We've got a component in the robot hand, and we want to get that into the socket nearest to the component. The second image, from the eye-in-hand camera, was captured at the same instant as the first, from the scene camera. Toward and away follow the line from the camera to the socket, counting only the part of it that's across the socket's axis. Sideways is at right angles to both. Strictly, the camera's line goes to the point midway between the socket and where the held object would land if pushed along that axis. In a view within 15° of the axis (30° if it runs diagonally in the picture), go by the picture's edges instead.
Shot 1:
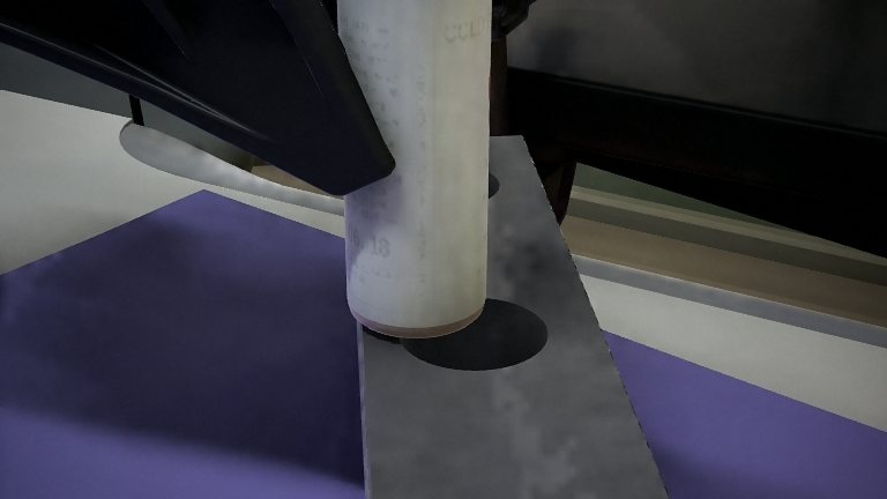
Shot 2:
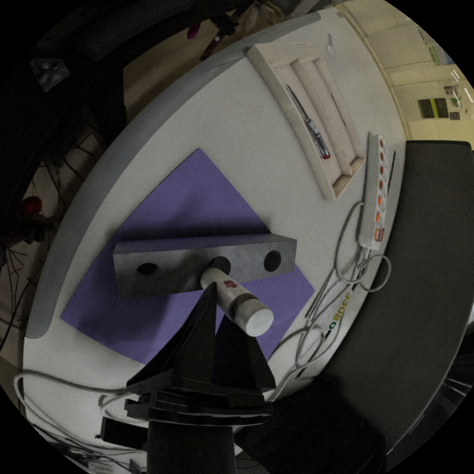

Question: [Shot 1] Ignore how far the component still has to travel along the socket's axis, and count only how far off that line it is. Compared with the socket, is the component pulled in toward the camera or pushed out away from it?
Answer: Pushed out
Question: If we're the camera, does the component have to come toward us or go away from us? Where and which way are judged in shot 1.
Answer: toward us
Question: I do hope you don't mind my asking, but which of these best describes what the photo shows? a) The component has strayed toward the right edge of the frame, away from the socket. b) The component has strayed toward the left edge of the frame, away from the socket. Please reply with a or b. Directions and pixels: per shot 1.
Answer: b
